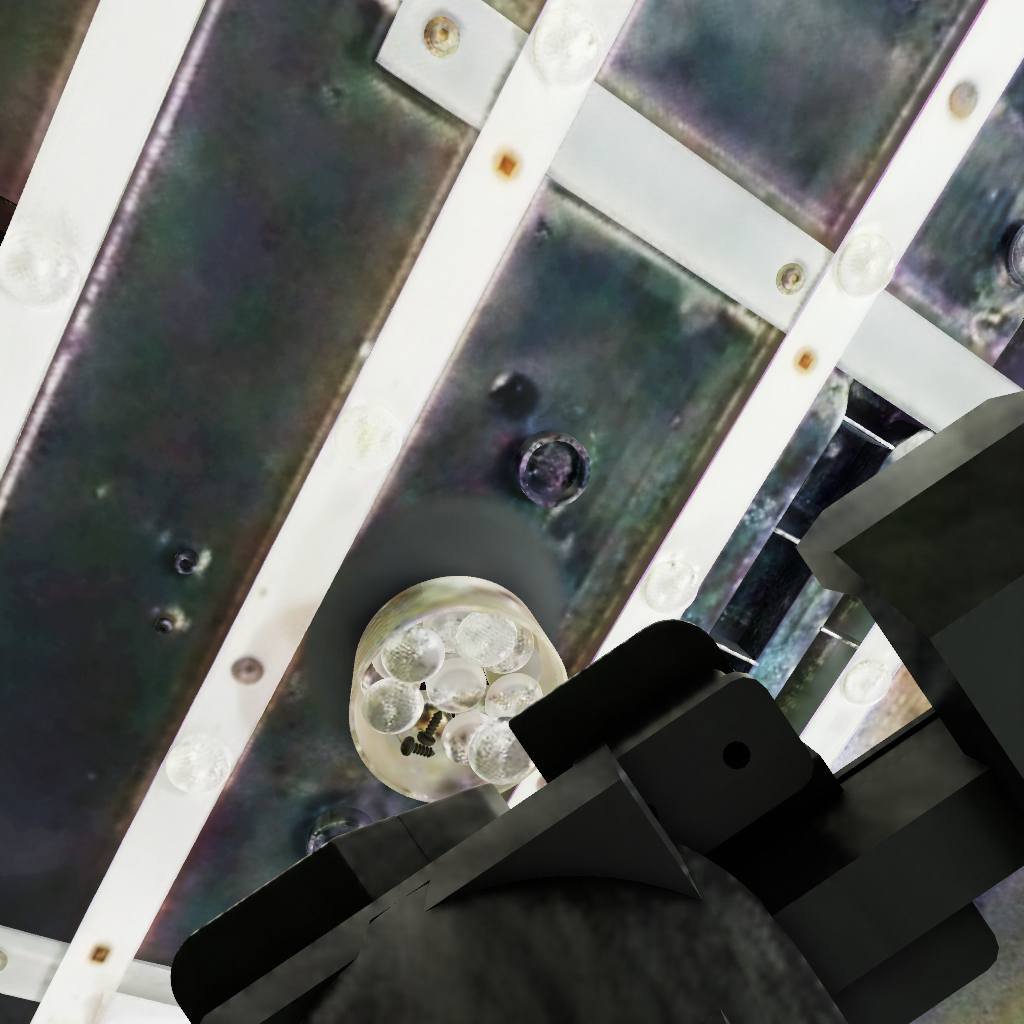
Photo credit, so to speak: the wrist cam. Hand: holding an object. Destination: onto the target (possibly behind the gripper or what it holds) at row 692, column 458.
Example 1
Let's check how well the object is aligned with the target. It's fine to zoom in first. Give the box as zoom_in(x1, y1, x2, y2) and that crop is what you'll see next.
zoom_in(380, 590, 610, 820)
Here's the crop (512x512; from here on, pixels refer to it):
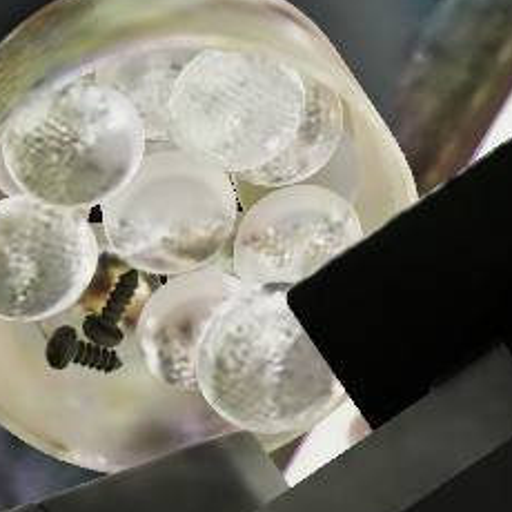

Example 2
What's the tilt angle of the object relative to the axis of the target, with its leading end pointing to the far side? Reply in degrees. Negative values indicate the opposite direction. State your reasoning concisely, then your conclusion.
Leading end at [274, 352]
10 mm back along its center line: [288, 406]
If it were straight, that would be at [293, 414]
The difference has a component of 9.0 px to the near side
At about 9.02 px/mm, that's 9.0 / 9.02 = 1.0 mm
Its back end leans asin(1.0 / 10) = 6° that way, so its leading end points to the far side
Answer: 6

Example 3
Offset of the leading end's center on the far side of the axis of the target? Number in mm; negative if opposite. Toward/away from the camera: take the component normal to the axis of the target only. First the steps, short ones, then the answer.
Leading end at [274, 352], target at [174, 227]
Gap along the axis ≈ 31.7 mm
Pushed straight on, it lands at [225, 194]
Its miss has a component of 17.2 px to the near side
Scale that way ≈ 7.6 px/mm
Offset = 17.2 / 7.6 = 2.3 mm
Answer: -2.3
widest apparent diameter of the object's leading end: 162 px
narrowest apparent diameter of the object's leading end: 144 px
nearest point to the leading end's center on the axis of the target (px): [213, 391]
